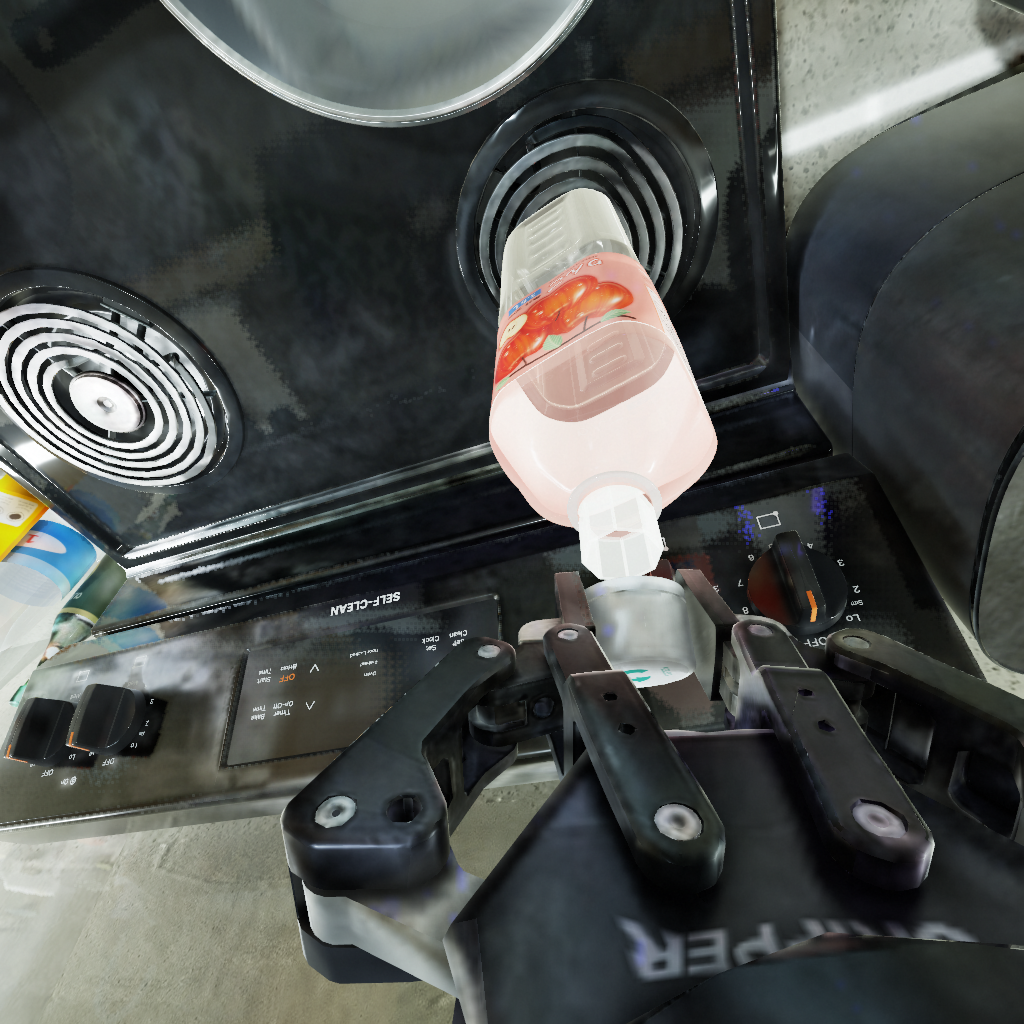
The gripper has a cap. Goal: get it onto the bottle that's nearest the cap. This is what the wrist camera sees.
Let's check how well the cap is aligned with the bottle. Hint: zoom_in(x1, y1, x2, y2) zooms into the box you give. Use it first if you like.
zoom_in(500, 490, 720, 710)
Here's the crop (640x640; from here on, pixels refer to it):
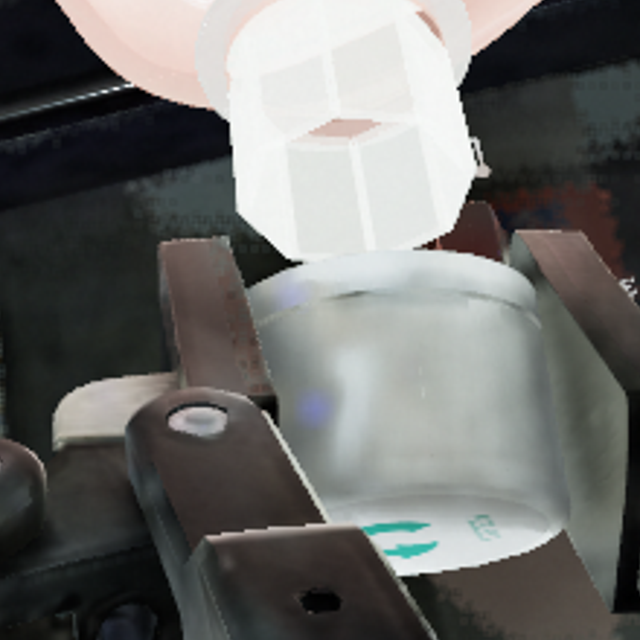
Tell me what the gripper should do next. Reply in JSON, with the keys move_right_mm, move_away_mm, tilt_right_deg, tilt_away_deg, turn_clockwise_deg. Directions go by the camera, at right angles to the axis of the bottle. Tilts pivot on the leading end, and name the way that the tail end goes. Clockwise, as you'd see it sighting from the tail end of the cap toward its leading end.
{"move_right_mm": -0.4, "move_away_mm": 0.3, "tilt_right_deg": 1, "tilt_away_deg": -15, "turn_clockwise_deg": 0}
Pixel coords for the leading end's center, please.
[378, 311]
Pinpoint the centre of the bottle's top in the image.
[354, 191]
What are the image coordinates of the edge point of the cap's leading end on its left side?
[225, 328]
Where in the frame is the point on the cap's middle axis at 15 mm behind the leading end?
[398, 454]
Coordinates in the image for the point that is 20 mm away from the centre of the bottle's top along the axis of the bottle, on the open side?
[378, 336]
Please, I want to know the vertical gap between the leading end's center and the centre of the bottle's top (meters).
0.017
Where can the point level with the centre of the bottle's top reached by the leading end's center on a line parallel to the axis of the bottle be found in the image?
[357, 189]
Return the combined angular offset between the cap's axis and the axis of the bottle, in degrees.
15
